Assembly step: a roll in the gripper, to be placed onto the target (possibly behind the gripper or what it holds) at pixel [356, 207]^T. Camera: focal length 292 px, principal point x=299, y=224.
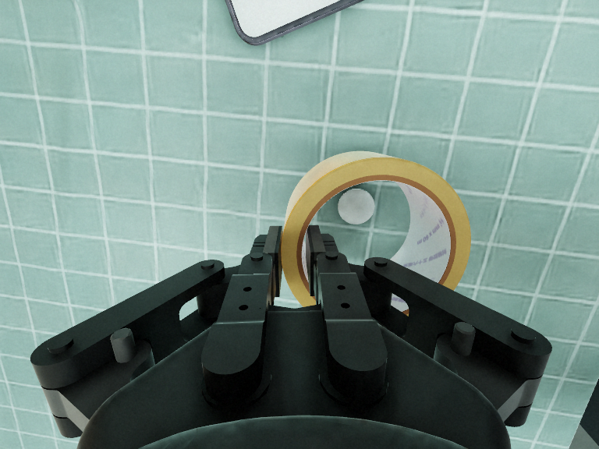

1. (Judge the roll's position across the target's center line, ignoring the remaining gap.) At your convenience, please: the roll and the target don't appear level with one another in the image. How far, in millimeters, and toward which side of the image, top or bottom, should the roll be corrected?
Toward the top, 2.6 mm

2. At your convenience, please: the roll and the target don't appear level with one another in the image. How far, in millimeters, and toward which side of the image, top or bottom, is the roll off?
Toward the bottom, 2.6 mm

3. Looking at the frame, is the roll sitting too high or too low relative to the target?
Too low

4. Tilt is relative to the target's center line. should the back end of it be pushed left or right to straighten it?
left

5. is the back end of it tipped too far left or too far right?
right

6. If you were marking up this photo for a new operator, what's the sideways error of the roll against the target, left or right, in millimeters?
Left, 3.6 mm

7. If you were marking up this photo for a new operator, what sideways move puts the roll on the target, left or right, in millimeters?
Right, 3.6 mm
